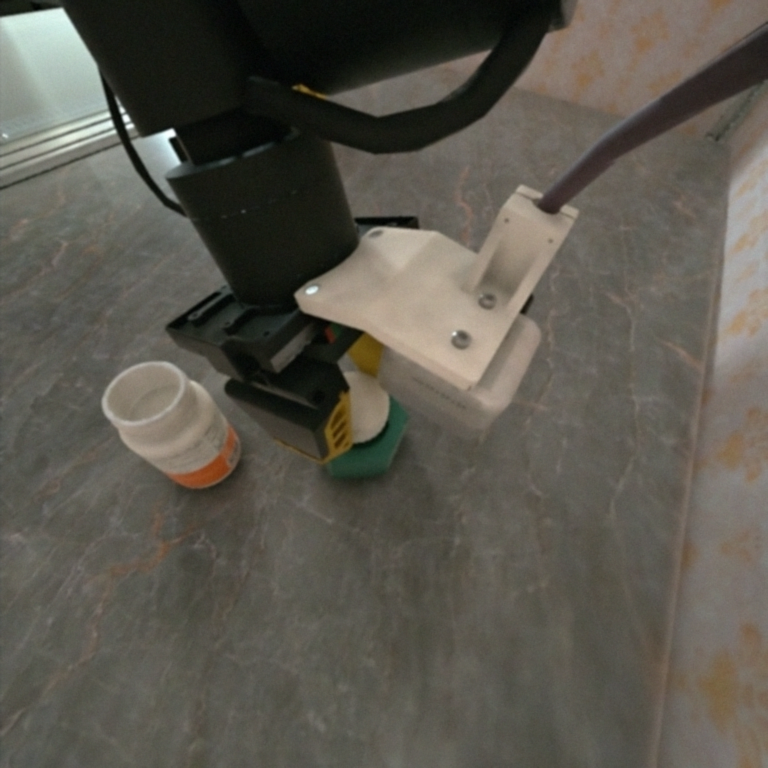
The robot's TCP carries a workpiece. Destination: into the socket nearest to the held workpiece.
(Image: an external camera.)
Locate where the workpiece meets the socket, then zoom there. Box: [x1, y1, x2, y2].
[280, 380, 420, 520]
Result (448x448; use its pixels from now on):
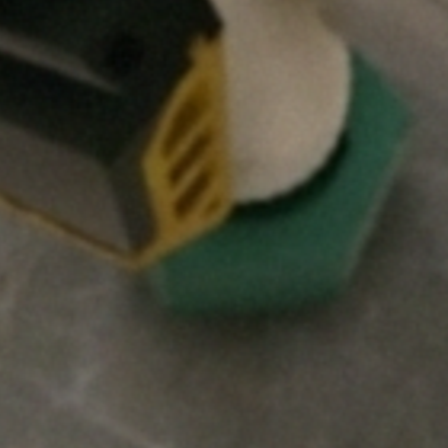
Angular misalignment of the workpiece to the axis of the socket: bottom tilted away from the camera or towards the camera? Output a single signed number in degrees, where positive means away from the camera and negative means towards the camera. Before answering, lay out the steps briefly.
Bottom at [237, 101]
10 mm back along its center line: [238, 77]
If it were straight, that would be at [236, 75]
The difference has a component of 2.0 px towards the camera
At about 4.58 px/mm, that's 2.0 / 4.58 = 0.4 mm
Its rear end leans asin(0.4 / 10) = 2° that way, so its bottom points away from the camera
Answer: 2
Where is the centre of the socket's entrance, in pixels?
[245, 122]
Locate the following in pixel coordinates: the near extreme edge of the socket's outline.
[247, 222]
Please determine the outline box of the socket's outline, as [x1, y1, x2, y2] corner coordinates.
[138, 33, 350, 221]
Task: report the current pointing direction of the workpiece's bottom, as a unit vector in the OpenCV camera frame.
[-0.10, 0.52, 0.85]
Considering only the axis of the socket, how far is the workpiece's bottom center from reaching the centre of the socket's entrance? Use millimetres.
6.8 mm
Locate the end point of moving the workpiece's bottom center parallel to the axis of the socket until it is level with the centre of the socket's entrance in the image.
[237, 117]
